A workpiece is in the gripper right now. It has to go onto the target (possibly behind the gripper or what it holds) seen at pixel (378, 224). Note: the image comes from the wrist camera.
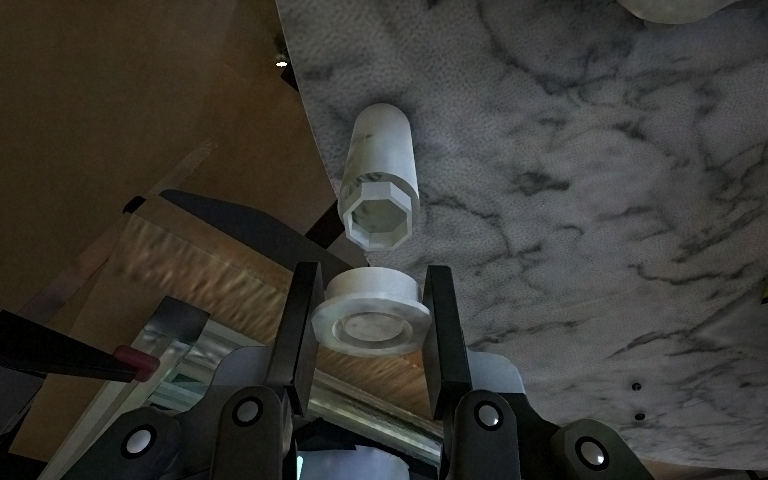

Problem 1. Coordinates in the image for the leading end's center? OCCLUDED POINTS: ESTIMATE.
x=374, y=294
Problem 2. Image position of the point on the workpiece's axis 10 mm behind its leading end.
x=372, y=325
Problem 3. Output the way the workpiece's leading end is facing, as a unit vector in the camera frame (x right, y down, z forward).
[0.01, -0.76, 0.65]
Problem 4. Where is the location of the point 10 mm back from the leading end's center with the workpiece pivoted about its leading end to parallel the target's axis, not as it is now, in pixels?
x=372, y=321
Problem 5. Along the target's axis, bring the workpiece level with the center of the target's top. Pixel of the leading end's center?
x=375, y=254
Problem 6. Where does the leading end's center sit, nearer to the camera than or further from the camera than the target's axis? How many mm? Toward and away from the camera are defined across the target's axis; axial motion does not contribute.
12.3 mm further
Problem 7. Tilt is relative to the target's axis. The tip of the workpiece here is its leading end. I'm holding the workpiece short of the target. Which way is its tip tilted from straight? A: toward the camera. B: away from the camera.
A
